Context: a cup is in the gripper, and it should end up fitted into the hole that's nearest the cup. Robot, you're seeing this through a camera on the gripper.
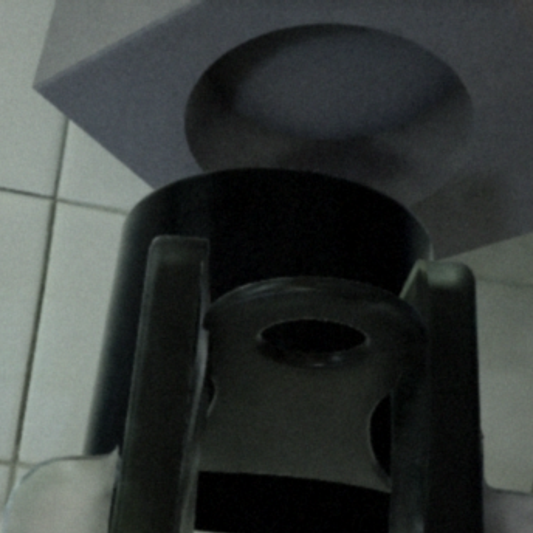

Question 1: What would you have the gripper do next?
Tilt the cup's tail end 9° closer to the camera, pivoting on its leading end. Shift the cup 11.2 mm right and 6.0 mm farther from the camera. Then push it straight in.

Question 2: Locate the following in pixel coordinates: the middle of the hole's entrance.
[327, 135]

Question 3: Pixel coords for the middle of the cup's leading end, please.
[276, 241]

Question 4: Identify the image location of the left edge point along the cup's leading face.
[127, 233]

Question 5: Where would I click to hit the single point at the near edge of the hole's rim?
[336, 23]

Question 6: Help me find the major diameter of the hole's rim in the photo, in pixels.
290 px

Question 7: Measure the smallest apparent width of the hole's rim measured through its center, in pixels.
197 px

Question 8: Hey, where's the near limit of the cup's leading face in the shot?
[275, 161]

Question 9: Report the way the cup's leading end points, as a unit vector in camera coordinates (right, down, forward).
[0.07, -0.91, 0.41]

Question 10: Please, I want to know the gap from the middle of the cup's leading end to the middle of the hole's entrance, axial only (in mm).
38.2 mm

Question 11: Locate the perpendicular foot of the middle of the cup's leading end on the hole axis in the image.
[324, 258]
